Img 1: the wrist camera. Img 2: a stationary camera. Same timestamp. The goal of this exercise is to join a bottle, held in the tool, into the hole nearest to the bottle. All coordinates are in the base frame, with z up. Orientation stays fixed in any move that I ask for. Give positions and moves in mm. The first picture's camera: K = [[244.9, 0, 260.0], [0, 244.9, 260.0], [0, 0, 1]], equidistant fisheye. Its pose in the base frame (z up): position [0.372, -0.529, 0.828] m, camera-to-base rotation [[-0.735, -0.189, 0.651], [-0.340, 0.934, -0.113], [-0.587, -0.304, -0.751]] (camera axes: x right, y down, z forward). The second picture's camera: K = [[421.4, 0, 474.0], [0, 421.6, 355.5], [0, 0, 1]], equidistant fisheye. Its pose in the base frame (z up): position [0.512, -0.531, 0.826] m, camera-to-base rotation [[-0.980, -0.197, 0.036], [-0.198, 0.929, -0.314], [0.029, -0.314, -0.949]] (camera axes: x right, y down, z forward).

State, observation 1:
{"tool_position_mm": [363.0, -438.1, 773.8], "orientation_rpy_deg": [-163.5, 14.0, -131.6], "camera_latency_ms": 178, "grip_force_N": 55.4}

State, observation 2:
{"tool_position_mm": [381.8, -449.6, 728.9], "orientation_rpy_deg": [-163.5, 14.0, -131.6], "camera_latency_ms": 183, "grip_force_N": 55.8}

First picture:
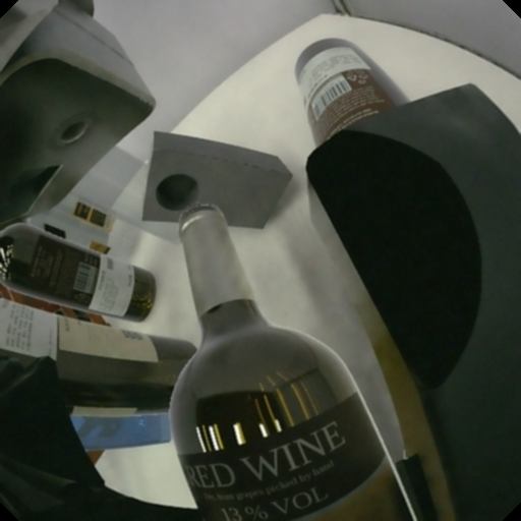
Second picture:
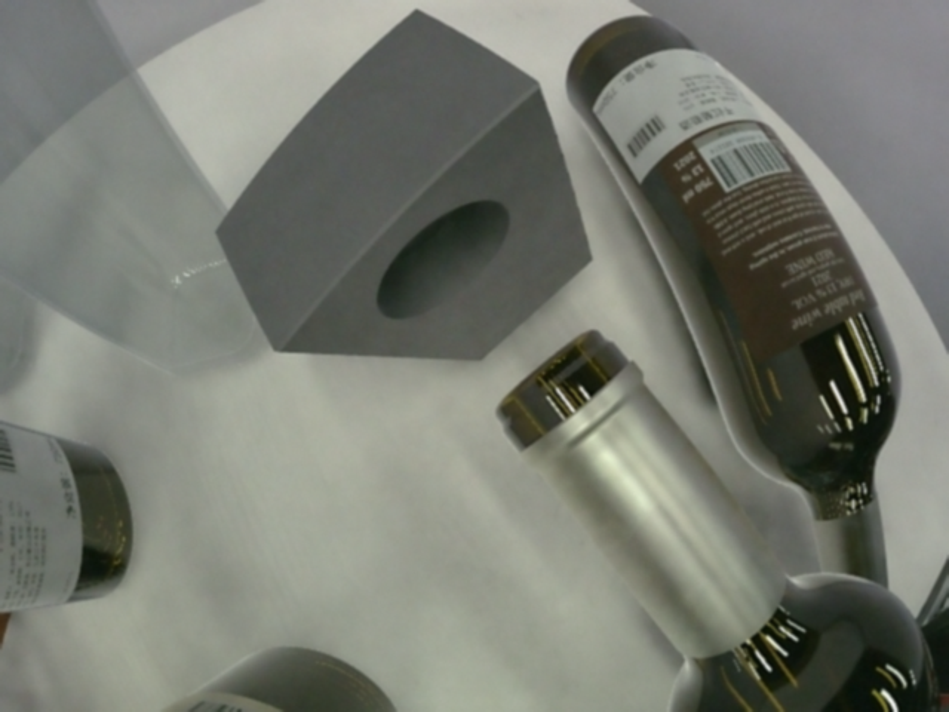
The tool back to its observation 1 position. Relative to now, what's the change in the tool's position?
[-18.8, 11.5, 44.9]
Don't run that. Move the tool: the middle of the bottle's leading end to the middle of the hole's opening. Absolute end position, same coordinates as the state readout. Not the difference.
[404.2, -462.5, 740.0]
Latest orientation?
[-163.5, 14.0, -131.6]
